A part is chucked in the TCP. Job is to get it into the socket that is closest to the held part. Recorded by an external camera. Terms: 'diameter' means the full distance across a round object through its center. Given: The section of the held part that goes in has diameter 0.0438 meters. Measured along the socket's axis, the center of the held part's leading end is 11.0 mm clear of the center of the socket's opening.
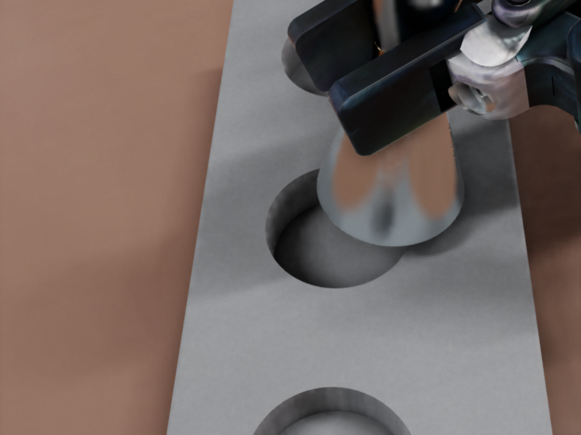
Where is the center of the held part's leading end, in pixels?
(389,186)
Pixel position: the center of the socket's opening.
(338,223)
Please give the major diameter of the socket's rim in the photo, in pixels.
147 px
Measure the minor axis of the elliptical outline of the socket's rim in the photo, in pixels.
122 px
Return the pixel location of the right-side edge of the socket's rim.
(412,218)
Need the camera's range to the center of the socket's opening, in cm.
23.0 cm
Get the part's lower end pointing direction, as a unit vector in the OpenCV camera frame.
[0.04, 0.58, 0.81]
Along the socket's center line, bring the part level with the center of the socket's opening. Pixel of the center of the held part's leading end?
(390,207)
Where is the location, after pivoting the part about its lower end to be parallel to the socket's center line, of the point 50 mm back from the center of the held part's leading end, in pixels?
(388,64)
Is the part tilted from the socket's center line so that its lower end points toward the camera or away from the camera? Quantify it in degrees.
Toward, 1°
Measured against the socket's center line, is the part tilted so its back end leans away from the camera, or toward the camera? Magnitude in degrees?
Away, 1°
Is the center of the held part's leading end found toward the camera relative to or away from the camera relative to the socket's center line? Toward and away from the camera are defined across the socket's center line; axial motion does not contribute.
Away
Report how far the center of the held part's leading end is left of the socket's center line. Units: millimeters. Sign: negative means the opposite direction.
-16.4
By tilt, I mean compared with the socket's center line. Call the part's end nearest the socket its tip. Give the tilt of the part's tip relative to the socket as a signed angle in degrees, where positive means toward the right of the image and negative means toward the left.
-5°
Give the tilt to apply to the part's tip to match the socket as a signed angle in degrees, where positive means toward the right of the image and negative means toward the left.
+5°
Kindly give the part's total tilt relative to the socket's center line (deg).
5°
